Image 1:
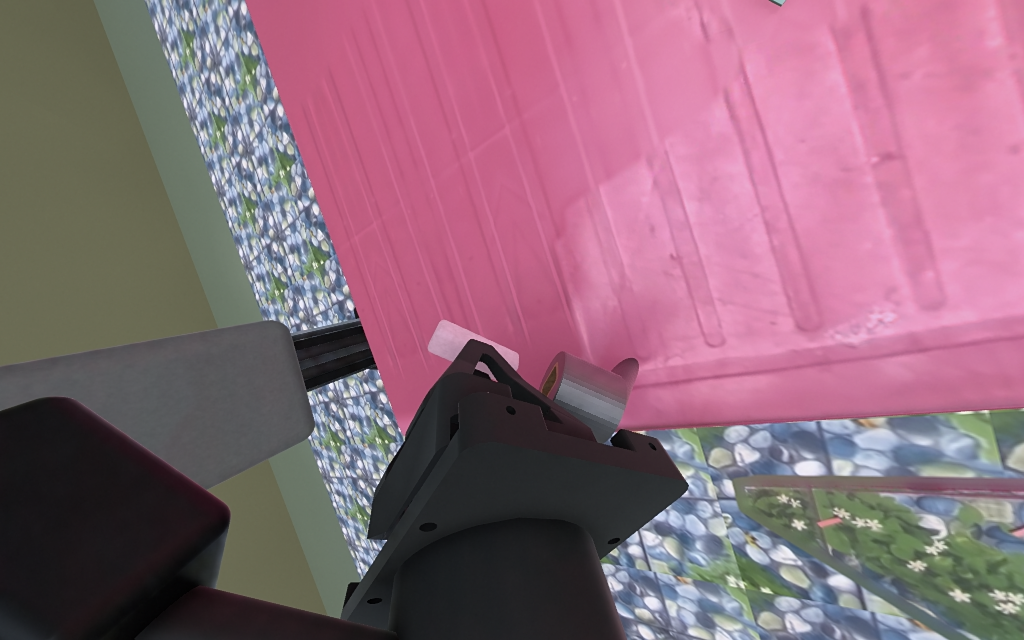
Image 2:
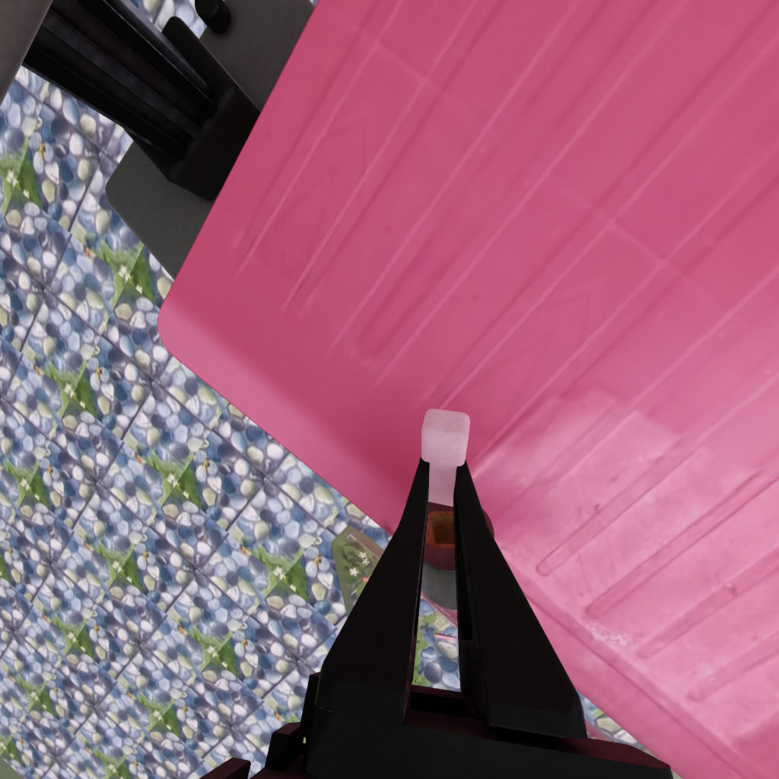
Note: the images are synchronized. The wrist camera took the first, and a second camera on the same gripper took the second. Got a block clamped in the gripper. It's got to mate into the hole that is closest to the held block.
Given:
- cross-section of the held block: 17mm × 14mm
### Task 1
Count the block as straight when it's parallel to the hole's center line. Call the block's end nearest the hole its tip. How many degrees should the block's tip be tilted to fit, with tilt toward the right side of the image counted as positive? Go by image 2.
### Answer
5°

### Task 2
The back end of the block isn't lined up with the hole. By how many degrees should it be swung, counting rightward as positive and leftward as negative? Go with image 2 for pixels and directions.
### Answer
-5°

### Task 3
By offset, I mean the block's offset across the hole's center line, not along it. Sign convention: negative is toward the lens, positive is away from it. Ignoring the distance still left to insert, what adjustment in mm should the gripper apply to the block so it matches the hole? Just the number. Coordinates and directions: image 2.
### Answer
-5

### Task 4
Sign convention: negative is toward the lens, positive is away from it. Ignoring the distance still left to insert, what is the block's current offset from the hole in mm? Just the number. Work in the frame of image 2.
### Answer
5

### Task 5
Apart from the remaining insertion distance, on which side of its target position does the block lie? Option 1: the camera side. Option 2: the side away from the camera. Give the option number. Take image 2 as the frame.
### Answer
2

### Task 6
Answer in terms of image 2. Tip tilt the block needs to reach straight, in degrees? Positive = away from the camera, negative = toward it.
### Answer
-9°

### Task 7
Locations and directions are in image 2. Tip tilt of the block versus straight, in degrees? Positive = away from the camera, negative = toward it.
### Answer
+9°

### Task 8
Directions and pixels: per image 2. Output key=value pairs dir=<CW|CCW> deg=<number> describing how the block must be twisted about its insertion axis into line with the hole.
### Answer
dir=CCW deg=7

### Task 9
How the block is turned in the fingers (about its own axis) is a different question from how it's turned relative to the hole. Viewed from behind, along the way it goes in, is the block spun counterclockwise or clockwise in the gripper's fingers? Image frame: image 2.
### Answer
clockwise

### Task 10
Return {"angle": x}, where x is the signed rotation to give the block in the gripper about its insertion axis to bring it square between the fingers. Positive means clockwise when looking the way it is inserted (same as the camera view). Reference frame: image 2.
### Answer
{"angle": -7}

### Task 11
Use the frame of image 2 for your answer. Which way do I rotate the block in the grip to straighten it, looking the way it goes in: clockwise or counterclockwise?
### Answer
counterclockwise

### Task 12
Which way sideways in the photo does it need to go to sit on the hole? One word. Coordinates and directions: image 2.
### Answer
right

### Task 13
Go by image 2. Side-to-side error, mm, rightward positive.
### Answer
-3 mm

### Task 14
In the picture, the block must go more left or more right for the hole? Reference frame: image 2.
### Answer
More right
